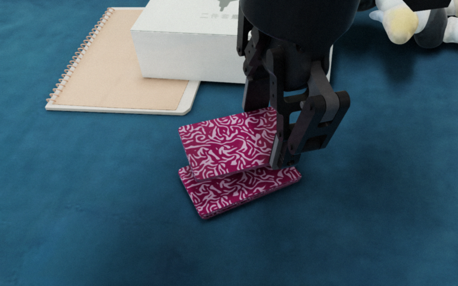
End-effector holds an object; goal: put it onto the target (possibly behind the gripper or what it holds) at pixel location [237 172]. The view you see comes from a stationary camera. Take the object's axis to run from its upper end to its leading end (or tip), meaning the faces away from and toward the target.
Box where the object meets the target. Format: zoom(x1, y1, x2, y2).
zoom(140, 76, 350, 286)
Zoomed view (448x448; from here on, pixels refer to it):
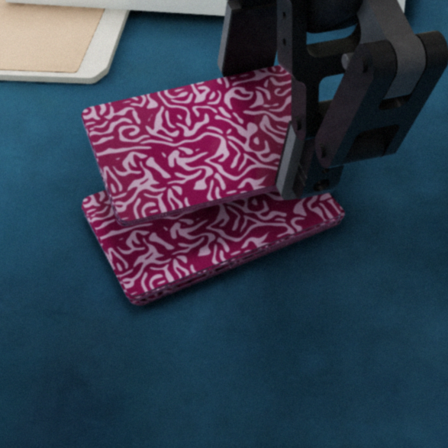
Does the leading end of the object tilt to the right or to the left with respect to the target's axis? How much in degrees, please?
left, 7°
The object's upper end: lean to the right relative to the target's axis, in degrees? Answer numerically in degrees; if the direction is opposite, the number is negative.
7
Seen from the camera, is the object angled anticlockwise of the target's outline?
No
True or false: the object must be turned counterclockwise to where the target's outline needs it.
True
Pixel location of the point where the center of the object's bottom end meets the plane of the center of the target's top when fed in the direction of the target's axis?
(213, 178)
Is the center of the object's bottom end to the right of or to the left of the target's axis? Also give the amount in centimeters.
right, 0.3 cm
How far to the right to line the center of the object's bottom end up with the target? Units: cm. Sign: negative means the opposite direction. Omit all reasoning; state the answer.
-0.3
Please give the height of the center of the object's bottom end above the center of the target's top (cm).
1.9 cm
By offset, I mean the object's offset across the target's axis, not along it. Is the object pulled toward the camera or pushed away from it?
pushed
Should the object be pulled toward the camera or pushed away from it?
pulled
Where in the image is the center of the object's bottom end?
(209, 144)
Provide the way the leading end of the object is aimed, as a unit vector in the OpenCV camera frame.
[-0.03, 0.64, 0.76]
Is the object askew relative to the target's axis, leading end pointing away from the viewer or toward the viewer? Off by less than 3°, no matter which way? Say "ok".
away
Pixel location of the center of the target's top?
(208, 206)
